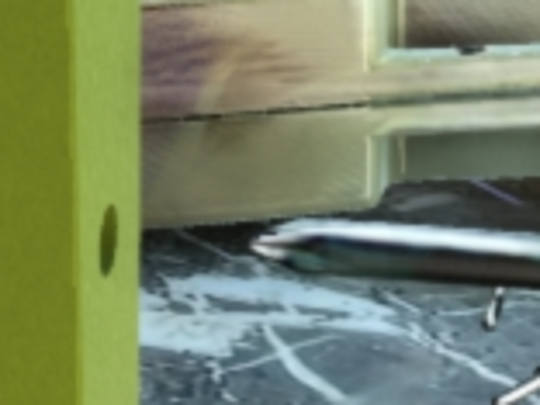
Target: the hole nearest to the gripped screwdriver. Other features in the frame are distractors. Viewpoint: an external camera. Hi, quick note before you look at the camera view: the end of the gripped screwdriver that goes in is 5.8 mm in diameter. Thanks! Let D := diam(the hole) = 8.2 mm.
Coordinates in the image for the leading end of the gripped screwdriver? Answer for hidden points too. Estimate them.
(250, 242)
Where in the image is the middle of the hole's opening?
(108, 241)
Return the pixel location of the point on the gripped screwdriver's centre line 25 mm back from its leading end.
(492, 259)
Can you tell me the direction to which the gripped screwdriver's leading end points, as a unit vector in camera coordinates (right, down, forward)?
[-1.00, -0.07, 0.00]
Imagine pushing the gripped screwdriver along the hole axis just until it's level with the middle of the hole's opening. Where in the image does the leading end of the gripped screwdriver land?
(93, 226)
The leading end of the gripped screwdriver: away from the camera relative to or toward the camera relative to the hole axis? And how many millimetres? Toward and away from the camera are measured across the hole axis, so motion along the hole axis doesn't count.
toward, 7 mm
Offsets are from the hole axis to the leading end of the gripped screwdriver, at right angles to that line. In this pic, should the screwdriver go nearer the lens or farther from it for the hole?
Farther
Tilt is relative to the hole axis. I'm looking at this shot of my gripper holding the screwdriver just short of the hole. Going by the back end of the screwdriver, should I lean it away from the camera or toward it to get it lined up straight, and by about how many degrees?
Toward the camera, 7°
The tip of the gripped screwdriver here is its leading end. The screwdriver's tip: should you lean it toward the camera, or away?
away
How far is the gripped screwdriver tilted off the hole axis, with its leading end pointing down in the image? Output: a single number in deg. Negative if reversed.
+2
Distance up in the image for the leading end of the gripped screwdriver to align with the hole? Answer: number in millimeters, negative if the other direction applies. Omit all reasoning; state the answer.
-1
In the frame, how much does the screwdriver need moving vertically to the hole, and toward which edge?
1 mm, toward the bottom edge
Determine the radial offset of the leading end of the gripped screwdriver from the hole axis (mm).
7 mm
